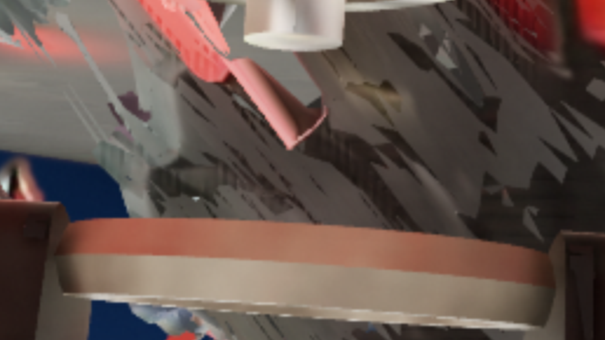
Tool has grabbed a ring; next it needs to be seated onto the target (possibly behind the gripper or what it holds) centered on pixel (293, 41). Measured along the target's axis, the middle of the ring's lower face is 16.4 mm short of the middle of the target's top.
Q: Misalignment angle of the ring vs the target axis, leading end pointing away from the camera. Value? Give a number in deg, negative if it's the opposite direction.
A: 1
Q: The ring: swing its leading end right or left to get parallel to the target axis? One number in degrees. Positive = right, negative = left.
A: 0
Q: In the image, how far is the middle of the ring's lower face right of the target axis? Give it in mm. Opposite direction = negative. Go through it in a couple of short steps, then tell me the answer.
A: Leading end at (304, 243), target at (293, 41)
Gap along the axis ≈ 16.4 mm
Pushed straight on, it lands at (317, 41)
Its miss has a component of 24.8 px right
Scale that way ≈ 12.37 px/mm
Offset = 24.8 / 12.37 = 2.0 mm
Final answer: 2.0
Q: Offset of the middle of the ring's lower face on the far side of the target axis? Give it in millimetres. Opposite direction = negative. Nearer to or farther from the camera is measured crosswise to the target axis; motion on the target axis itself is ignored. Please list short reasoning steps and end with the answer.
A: Leading end at (304, 243), target at (293, 41)
Gap along the axis ≈ 16.4 mm
Pushed straight on, it lands at (317, 41)
Its miss has a component of 1.1 px towards the camera
Scale that way ≈ 2.3 px/mm
Offset = 1.1 / 2.3 = 0.5 mm
Final answer: -0.5
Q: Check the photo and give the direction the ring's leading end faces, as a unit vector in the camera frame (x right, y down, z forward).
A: [0.07, -1.00, 0.06]
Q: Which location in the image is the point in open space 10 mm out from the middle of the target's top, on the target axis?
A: (285, 163)
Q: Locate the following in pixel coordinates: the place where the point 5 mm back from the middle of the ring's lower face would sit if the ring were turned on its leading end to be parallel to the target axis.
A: (300, 305)
